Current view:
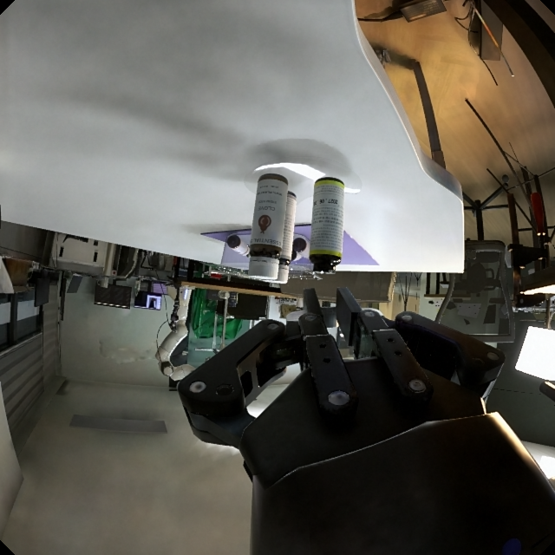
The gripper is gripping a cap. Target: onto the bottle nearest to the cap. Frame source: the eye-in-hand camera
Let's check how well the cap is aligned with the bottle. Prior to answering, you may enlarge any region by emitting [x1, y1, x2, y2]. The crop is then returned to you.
[270, 260, 370, 360]
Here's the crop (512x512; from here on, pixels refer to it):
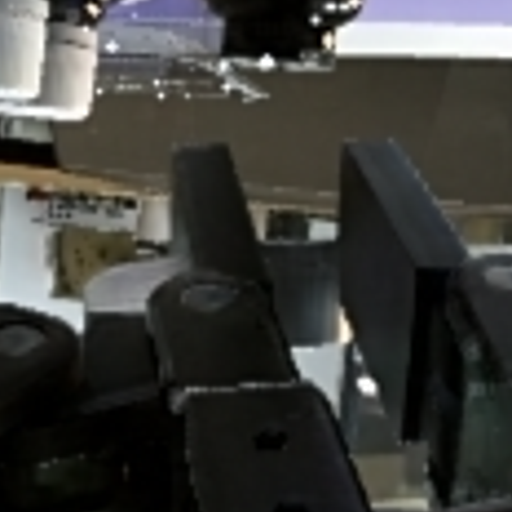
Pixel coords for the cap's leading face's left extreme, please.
(193, 243)
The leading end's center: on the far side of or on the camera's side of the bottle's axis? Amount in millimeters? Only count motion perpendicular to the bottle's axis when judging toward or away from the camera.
Can't tell exactly from this view: probably between 13 mm to the camera's side and 8 mm to the far side. I'd look again from closer, or from another side.
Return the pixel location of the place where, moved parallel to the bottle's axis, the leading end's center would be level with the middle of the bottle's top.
(288, 58)
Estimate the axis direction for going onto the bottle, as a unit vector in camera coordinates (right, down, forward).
[0.10, -0.99, 0.08]
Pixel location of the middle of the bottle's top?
(276, 62)
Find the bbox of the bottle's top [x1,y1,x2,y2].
[220, 54, 333, 70]
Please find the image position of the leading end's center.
(272, 241)
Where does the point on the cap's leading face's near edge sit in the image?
(272, 242)
